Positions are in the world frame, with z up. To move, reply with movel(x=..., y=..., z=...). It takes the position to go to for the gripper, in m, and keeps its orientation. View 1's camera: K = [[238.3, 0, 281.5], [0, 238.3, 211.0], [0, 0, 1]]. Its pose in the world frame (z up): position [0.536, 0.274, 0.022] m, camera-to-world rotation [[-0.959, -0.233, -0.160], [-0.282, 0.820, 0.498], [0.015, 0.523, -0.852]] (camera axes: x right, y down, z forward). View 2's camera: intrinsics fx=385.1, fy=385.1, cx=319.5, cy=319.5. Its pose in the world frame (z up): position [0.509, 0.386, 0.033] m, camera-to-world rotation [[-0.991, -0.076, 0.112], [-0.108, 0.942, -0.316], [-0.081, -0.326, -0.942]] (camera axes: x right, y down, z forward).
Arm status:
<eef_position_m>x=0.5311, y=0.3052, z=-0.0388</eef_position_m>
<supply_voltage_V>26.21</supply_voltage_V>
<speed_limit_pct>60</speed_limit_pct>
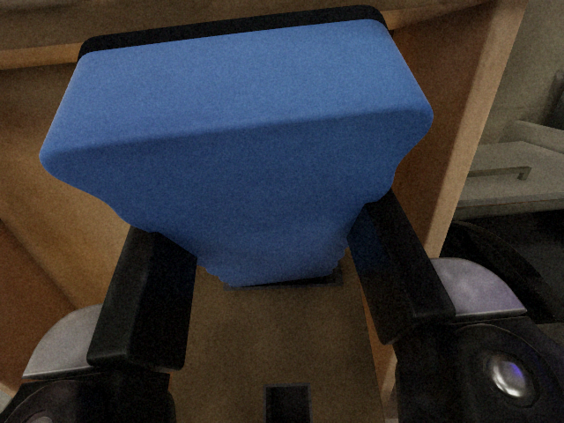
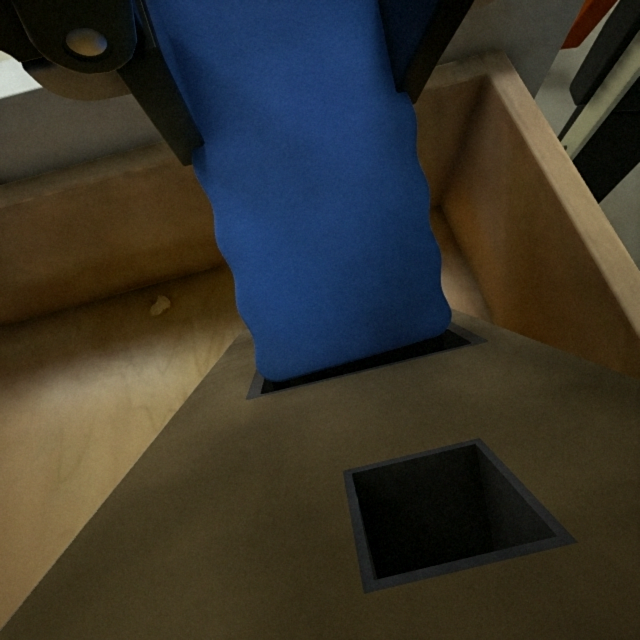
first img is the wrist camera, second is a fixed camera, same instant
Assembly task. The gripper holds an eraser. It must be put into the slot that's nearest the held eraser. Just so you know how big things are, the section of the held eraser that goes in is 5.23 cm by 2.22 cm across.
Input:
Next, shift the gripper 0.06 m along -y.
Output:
movel(x=0.5311, y=0.2452, z=-0.0388)
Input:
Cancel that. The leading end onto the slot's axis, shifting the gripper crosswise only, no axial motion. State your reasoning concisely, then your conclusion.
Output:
Now at x=0.5311, y=0.3052, z=-0.0388
Move by x=-0.0014, y=-0.0006, z=-0.0003
x: 0.5311 - 0.0014 = 0.5297
y: 0.3052 - 0.0006 = 0.3046
z: -0.0388 - 0.0003 = -0.0391
Answer: movel(x=0.5297, y=0.3046, z=-0.0391)
